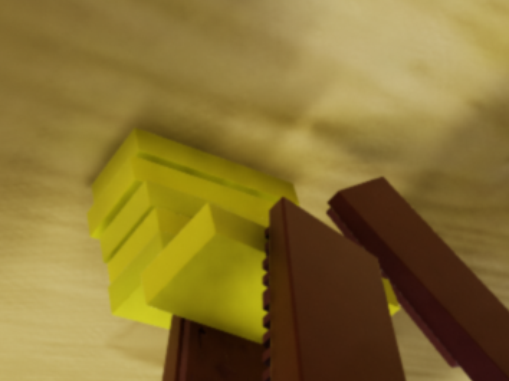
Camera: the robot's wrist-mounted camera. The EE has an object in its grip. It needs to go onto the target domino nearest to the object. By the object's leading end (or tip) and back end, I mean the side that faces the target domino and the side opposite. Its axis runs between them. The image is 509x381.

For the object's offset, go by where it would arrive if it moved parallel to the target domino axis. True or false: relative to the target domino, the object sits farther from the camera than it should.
False
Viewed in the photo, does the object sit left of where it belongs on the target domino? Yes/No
No
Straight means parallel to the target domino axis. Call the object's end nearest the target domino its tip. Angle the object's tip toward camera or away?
toward
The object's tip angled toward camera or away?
away
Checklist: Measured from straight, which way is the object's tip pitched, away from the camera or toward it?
The tip is pitched 3° away from the camera.
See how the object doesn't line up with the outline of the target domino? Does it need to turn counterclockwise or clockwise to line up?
counterclockwise
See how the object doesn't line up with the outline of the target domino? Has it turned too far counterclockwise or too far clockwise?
clockwise
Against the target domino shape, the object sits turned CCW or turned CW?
CW
